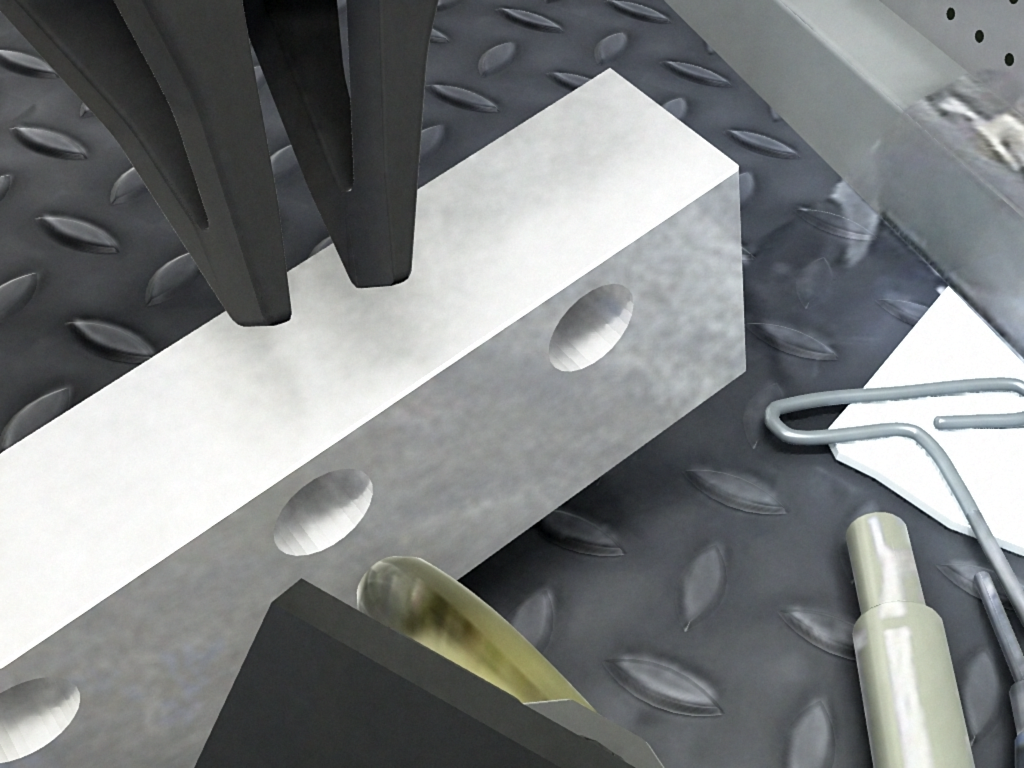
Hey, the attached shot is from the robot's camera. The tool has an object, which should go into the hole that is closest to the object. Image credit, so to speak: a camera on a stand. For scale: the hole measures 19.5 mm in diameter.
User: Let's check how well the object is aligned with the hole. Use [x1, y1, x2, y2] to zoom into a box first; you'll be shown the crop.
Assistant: [190, 428, 530, 768]
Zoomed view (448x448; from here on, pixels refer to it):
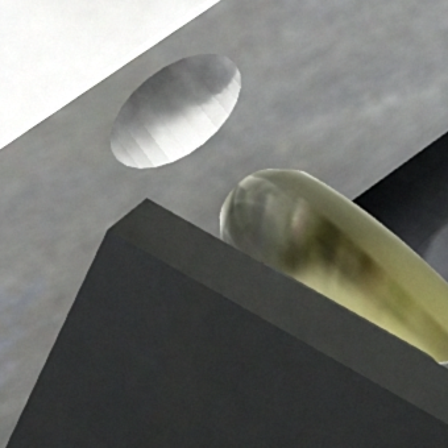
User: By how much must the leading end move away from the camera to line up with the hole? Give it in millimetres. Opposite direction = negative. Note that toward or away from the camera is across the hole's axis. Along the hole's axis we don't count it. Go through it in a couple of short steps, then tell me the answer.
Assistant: Leading end at [251, 201], hole at [176, 111]
Gap along the axis ≈ 15.0 mm
Pushed straight in, it lands at [191, 125]
Its miss has a component of 20.0 px away from the camera
Scale that way ≈ 4.26 px/mm
Offset = 20.0 / 4.26 = 4.7 mm
So: -4.7
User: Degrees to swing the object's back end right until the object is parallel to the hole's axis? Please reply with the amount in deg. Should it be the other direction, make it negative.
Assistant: -7
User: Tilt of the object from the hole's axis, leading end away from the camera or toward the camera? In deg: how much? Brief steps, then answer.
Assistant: Leading end at [251, 201]
20 mm back along its center line: [348, 294]
If it were straight, that would be at [337, 311]
The difference has a component of 4.8 px toward the camera
At about 3.7 px/mm, that's 4.8 / 3.7 = 1.3 mm
Its back end leans asin(1.3 / 20) = 4° that way, so its leading end points away from the camera
So: Away, 4°
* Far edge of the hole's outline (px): [202, 144]
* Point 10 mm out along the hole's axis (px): [216, 162]
